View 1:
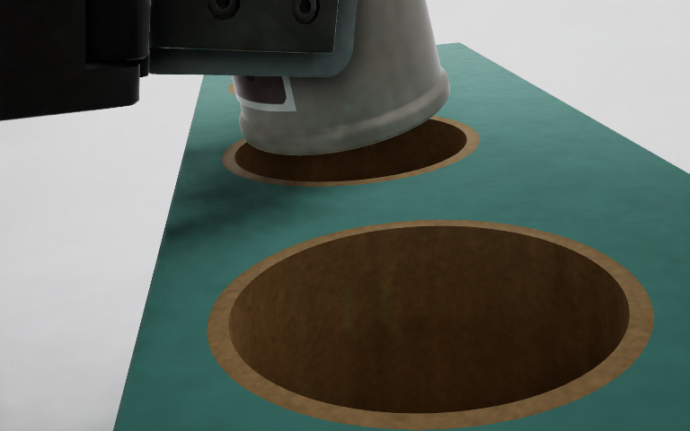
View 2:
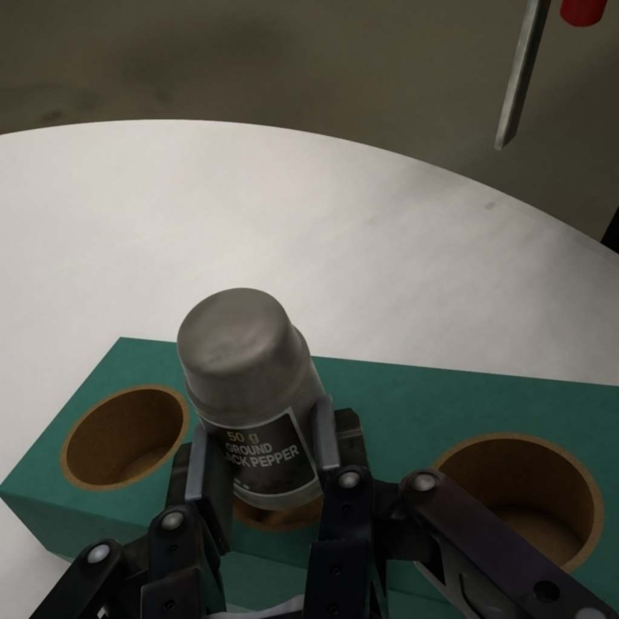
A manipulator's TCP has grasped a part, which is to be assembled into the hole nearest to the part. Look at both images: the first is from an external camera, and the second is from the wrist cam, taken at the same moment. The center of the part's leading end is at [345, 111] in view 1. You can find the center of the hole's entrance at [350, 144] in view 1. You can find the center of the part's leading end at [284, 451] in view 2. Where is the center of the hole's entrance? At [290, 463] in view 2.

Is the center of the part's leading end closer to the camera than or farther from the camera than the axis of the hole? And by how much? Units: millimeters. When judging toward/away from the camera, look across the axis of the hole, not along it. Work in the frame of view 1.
0 mm

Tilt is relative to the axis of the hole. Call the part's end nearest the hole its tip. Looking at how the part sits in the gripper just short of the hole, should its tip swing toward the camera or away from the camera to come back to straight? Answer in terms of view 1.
Its tip should swing 7° toward the camera.

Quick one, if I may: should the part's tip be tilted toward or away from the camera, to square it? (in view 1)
Toward

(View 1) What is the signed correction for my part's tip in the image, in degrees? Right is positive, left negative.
-7°

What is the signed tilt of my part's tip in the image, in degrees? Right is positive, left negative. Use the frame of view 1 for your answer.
7°
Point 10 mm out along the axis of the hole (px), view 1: [346, 97]
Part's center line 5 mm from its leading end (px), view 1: [341, 89]
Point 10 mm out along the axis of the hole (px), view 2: [283, 445]
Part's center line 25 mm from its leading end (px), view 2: [267, 412]
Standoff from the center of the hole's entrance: 7 mm
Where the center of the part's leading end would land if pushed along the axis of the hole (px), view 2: [289, 463]
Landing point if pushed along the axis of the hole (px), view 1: [348, 143]
